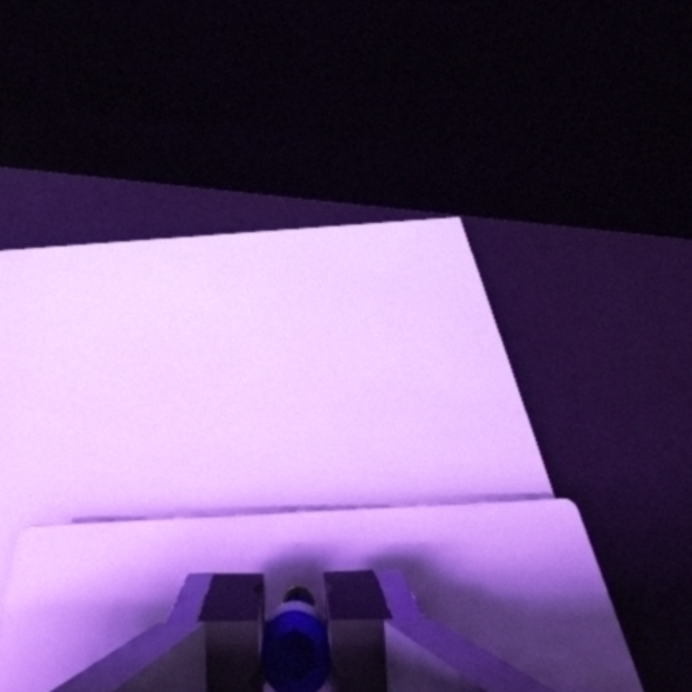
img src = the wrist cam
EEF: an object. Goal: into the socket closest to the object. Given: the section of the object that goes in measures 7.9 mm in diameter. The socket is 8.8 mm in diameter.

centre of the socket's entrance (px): (297, 608)
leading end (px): (298, 612)
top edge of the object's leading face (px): (297, 592)
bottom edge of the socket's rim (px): (298, 630)
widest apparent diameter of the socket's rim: 44 px
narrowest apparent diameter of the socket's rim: 36 px
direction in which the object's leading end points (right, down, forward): [0.07, 0.39, 0.92]
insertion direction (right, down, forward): [0.06, 0.48, 0.88]
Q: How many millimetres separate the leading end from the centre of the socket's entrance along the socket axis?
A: Hard to tell when looking along the axis: roughly 0 to 9 mm. A side view would help.
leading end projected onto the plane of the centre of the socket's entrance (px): (298, 609)
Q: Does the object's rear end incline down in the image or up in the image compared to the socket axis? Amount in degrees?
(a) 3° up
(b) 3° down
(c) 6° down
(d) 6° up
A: c
